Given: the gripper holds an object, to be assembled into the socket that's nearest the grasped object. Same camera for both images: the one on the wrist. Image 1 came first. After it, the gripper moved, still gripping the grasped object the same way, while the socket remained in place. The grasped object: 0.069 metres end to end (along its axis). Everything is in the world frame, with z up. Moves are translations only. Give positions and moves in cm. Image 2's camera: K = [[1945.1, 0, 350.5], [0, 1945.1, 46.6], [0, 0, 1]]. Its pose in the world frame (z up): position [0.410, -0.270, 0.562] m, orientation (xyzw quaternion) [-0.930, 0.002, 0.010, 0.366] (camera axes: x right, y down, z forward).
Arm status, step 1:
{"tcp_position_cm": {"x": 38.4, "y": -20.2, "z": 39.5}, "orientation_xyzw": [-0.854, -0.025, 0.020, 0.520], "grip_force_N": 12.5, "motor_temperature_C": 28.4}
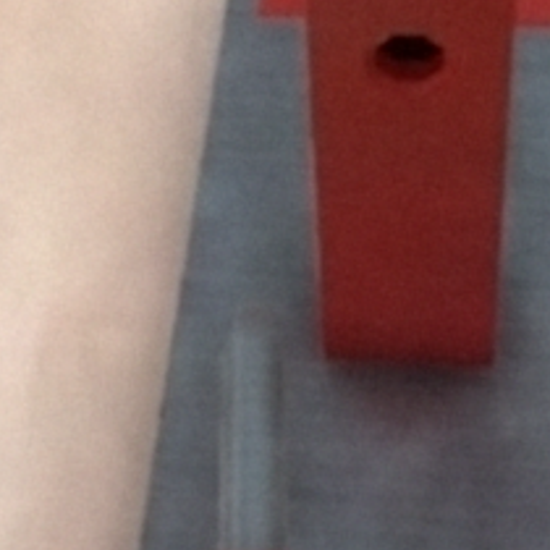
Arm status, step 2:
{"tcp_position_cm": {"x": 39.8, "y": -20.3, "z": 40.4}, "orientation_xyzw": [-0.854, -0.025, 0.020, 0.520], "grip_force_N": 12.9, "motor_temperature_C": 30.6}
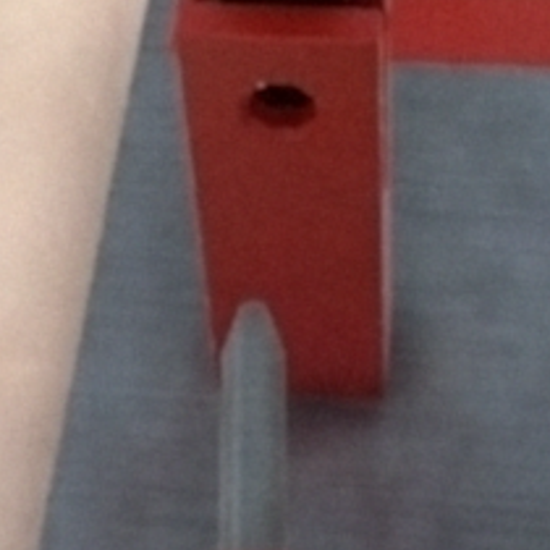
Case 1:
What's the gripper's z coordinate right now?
40.4 cm
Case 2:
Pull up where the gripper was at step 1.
{"x": 38.4, "y": -20.2, "z": 39.5}
